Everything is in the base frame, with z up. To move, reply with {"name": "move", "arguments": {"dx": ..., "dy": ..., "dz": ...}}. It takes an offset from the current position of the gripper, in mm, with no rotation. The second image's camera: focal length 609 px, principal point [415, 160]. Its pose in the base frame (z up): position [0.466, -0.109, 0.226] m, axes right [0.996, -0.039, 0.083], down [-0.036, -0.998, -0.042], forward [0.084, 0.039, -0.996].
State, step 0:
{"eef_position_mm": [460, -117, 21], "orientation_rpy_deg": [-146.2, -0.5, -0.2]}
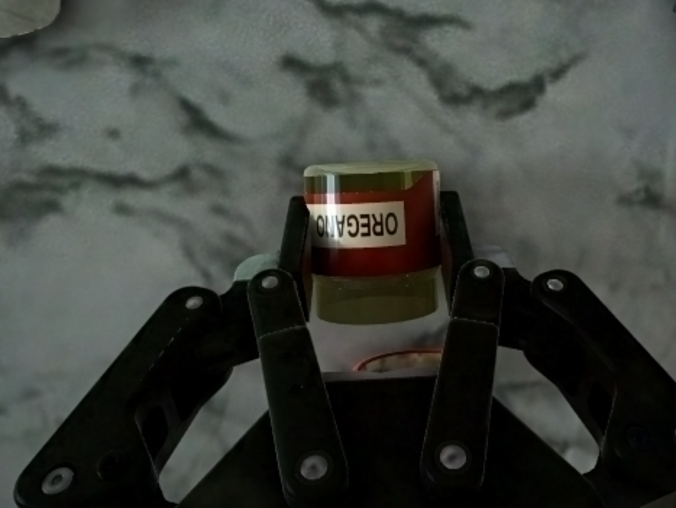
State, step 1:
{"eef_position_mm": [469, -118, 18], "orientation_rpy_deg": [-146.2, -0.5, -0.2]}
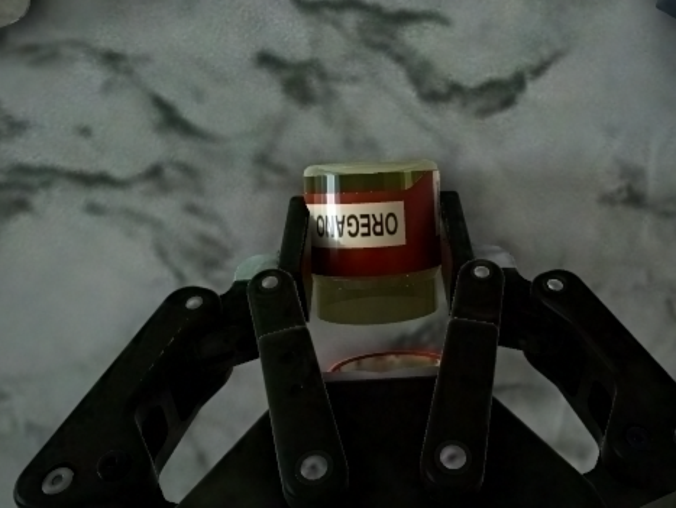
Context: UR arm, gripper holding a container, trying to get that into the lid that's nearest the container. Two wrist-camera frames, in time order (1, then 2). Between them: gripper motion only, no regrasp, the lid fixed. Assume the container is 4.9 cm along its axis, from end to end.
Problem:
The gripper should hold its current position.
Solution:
{"name": "move", "arguments": {"dx": 0, "dy": 0, "dz": 0}}
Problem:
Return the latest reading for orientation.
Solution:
[-146.2, -0.5, -0.2]
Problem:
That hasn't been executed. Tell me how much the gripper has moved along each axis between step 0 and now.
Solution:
[9, -1, -3]
